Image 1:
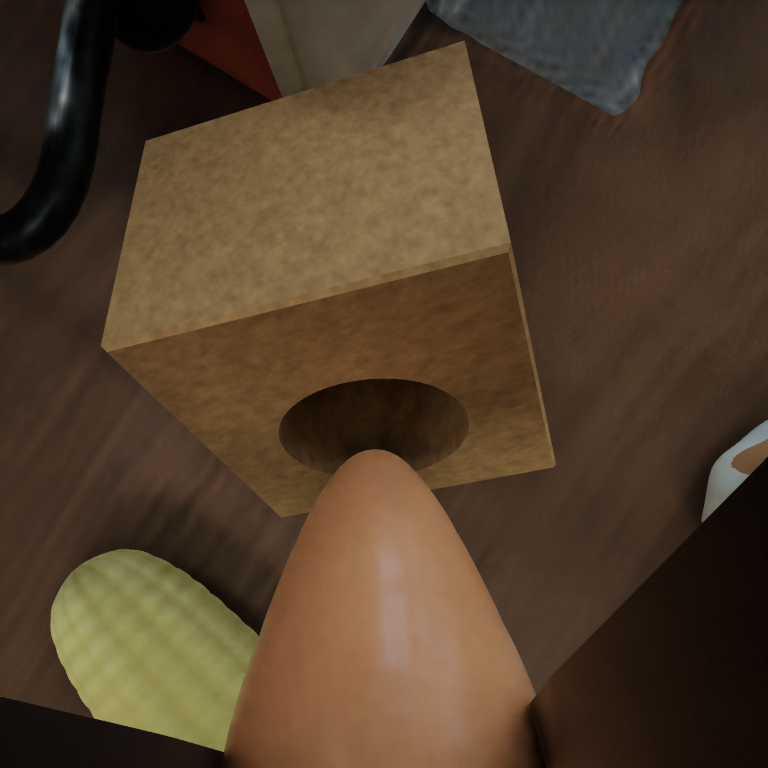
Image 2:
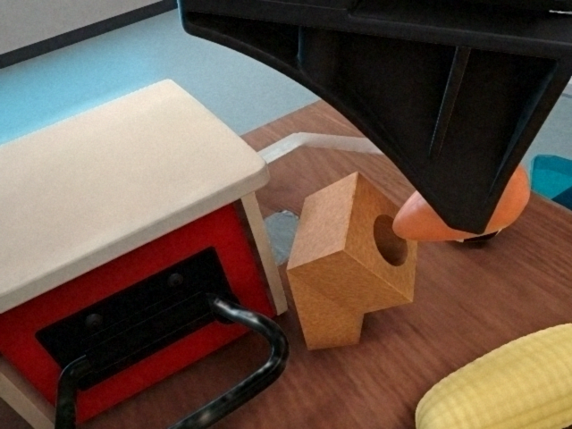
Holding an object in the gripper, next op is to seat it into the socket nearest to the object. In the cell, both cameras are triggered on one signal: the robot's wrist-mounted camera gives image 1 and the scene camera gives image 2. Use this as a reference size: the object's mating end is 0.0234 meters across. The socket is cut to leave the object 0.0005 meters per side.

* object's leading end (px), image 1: [373, 456]
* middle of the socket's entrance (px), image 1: [375, 433]
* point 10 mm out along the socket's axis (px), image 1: [379, 505]
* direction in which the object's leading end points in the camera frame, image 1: [-0.05, -0.78, 0.63]
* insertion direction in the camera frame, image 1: [-0.06, -0.82, 0.57]
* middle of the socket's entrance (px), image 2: [390, 239]
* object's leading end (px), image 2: [395, 230]
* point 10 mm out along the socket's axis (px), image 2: [409, 233]
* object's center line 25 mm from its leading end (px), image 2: [443, 208]
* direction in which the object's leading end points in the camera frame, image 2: [-0.60, 0.37, 0.71]
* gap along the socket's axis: 5 mm
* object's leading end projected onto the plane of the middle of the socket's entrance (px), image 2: [385, 234]
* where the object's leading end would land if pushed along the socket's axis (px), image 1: [371, 417]

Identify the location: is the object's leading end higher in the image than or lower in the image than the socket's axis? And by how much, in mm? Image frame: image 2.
3 mm higher

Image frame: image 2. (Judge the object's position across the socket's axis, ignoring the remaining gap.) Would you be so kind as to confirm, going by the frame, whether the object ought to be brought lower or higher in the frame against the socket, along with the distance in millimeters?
Lower, 3 mm

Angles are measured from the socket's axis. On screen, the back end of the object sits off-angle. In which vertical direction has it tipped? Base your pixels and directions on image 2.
Up

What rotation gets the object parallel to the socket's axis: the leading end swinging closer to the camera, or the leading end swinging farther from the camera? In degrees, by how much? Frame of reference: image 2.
2° closer

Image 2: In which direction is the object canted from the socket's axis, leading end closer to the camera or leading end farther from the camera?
farther

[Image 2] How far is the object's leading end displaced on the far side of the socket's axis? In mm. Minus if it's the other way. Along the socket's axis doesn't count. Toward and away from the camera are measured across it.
-2

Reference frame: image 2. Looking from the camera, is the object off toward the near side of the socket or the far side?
Near side

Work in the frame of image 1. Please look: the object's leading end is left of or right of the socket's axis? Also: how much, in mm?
0 mm

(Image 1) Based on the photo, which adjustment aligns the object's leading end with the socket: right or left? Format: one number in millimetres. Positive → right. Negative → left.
0

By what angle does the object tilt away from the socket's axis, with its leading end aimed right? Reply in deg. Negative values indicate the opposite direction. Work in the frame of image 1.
0

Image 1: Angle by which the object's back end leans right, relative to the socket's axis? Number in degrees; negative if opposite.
0
